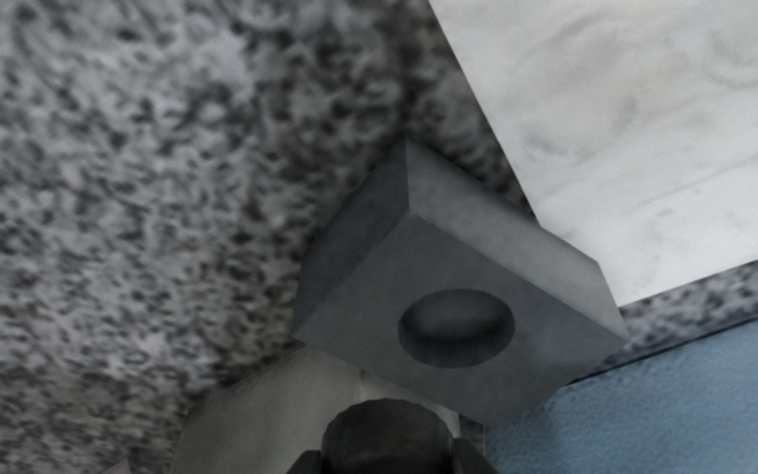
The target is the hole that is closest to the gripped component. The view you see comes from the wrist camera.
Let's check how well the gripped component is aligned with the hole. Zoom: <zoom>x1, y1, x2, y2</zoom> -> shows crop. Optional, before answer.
<zoom>140, 44, 570, 474</zoom>
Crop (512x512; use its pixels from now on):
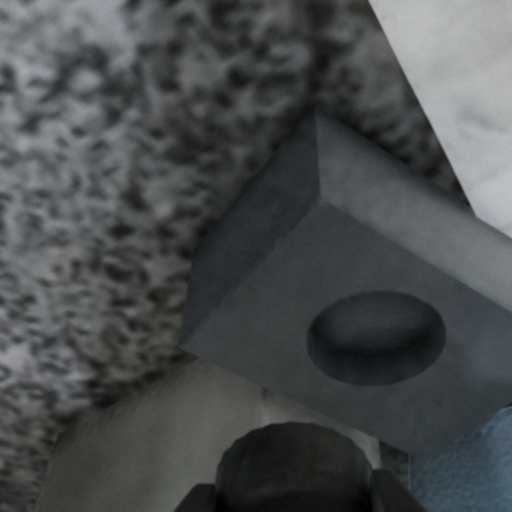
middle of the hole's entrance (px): (375, 341)
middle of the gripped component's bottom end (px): (294, 476)
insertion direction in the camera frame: [0.00, -0.62, 0.78]
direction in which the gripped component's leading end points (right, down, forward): [0.01, -0.48, 0.88]
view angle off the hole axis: 48 deg
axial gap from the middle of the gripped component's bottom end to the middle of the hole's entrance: 29.7 mm
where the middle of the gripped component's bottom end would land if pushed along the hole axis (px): (293, 340)
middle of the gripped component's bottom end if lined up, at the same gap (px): (393, 477)
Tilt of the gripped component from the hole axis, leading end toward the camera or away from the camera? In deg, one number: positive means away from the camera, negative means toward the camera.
10
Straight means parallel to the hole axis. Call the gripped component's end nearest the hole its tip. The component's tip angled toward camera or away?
away
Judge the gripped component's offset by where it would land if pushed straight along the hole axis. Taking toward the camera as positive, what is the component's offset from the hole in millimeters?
1.7 mm
